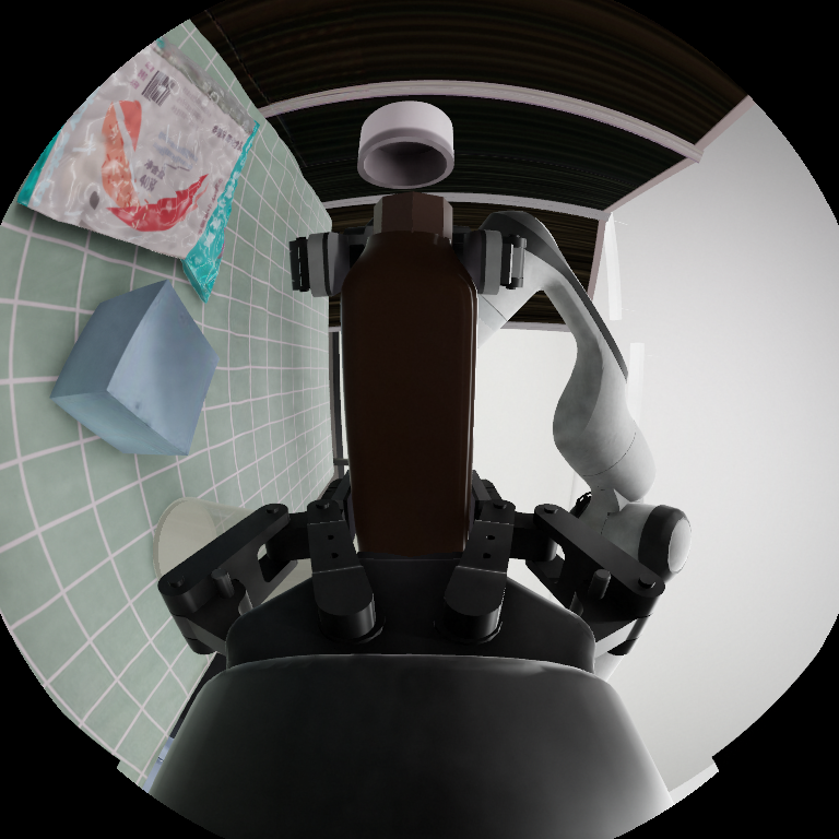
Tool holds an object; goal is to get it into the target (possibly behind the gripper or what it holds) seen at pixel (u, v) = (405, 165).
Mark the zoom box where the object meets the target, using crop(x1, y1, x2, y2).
crop(0, 20, 490, 510)
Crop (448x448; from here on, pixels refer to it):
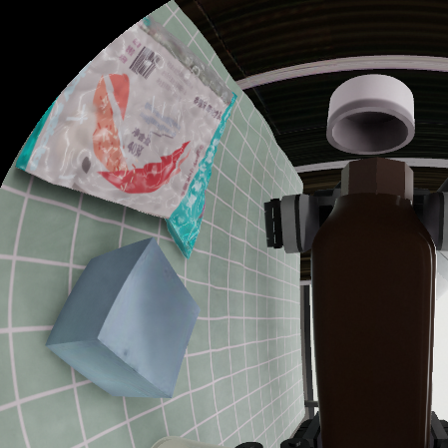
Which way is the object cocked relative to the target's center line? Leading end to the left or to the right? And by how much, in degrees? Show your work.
Leading end at (377, 170)
50 mm back along its center line: (376, 281)
If it were straight, that would be at (378, 281)
The difference has a component of 1.9 px to the left
At about 2.43 px/mm, that's 1.9 / 2.43 = 0.8 mm
Its back end leans asin(0.8 / 50) = 1° that way, so its leading end points to the right
Answer: Right, 1°
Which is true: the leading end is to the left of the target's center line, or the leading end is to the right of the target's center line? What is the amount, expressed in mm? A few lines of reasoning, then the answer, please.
Leading end at (377, 170), target at (370, 133)
Gap along the axis ≈ 15.6 mm
Pushed straight in, it lands at (377, 141)
Its miss has a component of 7.2 px to the right
Scale that way ≈ 2.33 px/mm
Offset = 7.2 / 2.33 = 3.1 mm
Answer: Right, 3.1 mm
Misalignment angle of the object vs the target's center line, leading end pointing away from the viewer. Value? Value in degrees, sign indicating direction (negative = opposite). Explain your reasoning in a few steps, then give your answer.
If it were straight, the object would be seen about 62° from end-on
It's seen about 69° from end-on
Its back end leans 69 - 62 = 7° away from the viewer, so its leading end points toward the viewer
Answer: -7
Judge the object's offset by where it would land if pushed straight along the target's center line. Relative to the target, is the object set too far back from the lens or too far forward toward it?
Too far back from the lens, 7.2 mm.
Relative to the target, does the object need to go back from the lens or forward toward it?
Forward toward the lens, 7.2 mm.
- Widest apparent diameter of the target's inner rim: 76 px
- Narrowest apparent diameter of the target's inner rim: 40 px
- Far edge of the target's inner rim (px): (370, 151)
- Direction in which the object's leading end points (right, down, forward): [0.01, -0.95, -0.30]
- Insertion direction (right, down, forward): [-0.01, -0.98, -0.18]
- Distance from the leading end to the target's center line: 7.8 mm
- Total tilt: 7°
